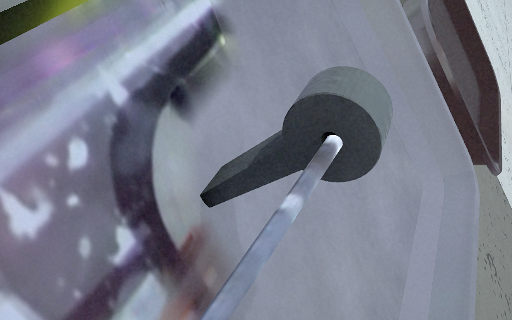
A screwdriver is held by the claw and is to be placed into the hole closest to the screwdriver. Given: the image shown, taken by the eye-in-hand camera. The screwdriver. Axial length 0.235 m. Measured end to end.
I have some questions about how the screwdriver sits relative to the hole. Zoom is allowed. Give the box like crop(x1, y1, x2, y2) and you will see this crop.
crop(290, 60, 410, 180)
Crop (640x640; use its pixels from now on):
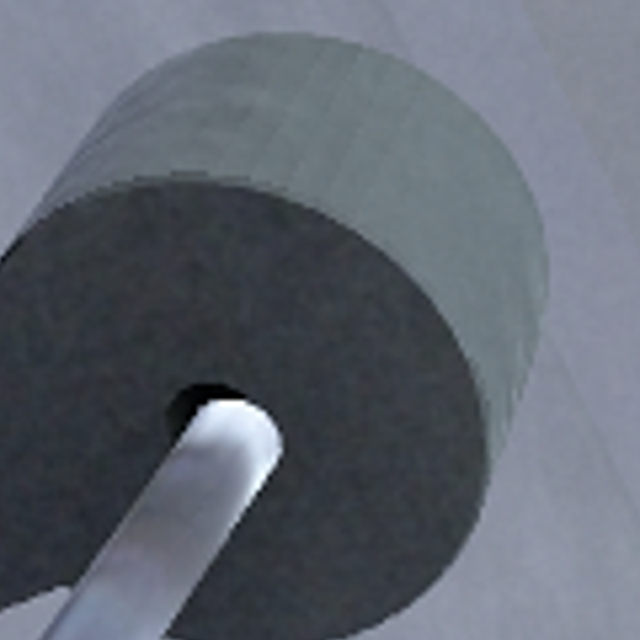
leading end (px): [240, 433]
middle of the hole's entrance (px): [214, 427]
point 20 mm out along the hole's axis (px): [133, 587]
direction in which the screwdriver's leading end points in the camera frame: [0.45, -0.50, 0.74]

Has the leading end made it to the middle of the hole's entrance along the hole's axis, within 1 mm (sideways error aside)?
no
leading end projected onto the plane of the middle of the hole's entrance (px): [295, 321]

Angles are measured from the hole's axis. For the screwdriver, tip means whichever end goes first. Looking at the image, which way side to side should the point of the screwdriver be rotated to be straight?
Left

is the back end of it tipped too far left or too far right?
left

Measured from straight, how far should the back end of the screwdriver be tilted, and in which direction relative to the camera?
2.8°, toward the camera

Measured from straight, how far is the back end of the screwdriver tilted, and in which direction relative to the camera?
2.8°, away from the camera

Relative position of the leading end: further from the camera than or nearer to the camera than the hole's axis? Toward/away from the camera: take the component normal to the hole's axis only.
nearer

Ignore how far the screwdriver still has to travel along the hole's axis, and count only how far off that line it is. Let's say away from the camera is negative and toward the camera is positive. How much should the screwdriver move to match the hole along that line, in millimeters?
-9.8 mm
